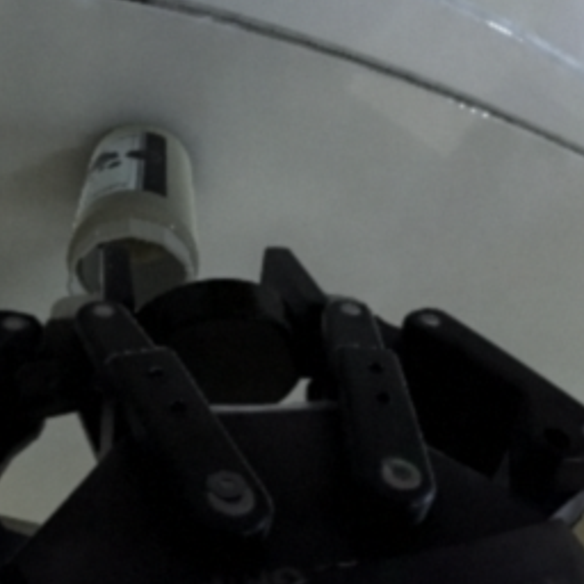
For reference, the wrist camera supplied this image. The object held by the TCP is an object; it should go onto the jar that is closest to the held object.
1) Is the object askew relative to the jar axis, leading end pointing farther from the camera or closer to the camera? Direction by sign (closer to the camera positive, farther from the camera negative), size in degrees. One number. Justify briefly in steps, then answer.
If it were straight, the object would be seen about 41° from end-on
It's seen about 50° from end-on
Its rear end leans 50 - 41 = 9° farther from the camera, so its leading end points closer to the camera
Answer: +9
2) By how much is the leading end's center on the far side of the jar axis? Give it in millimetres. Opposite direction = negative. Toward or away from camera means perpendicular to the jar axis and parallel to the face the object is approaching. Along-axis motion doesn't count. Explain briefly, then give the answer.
Leading end at (209, 342), jar at (130, 288)
Gap along the axis ≈ 31.6 mm
Pushed straight on, it lands at (204, 272)
Its miss has a component of 16.0 px closer to the camera
Scale that way ≈ 2.78 px/mm
Offset = 16.0 / 2.78 = 5.8 mm
Answer: -5.8
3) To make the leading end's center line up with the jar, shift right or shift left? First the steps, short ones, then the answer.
Leading end at (209, 342), jar at (130, 288)
Gap along the axis ≈ 31.6 mm
Pushed straight on, it lands at (204, 272)
Its miss has a component of 73.7 px right
Scale that way ≈ 3.37 px/mm
Offset = 73.7 / 3.37 = 21.9 mm
Answer: Left
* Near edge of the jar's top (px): (128, 232)
